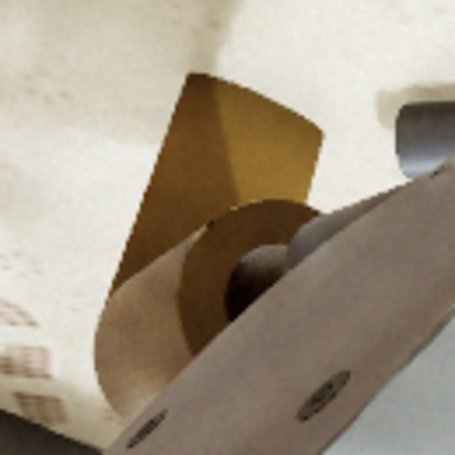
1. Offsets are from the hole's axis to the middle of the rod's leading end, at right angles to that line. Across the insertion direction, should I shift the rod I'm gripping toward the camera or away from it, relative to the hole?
I should shift it away from the camera.
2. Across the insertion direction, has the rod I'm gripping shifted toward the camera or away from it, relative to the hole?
It has shifted toward the camera.
